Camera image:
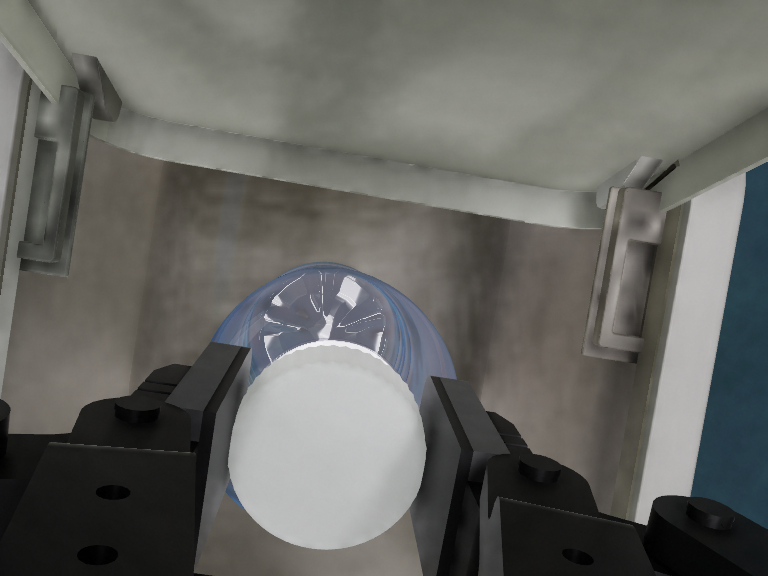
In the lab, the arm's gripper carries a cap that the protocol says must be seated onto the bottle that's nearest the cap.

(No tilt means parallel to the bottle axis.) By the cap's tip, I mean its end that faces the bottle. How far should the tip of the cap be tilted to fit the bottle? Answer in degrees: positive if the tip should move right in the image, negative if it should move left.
-2°
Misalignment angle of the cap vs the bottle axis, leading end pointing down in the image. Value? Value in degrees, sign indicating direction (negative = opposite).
-7
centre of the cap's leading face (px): [329, 435]
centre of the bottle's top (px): [329, 423]
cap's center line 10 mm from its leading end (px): [327, 458]
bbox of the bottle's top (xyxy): [242, 338, 414, 508]
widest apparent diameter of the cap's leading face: 188 px
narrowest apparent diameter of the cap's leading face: 177 px
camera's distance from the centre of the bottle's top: 14.2 cm
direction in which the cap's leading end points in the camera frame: [-0.05, -0.18, 0.98]
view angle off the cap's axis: 21 deg
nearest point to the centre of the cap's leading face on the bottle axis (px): [330, 434]
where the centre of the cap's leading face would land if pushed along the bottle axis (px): [328, 424]
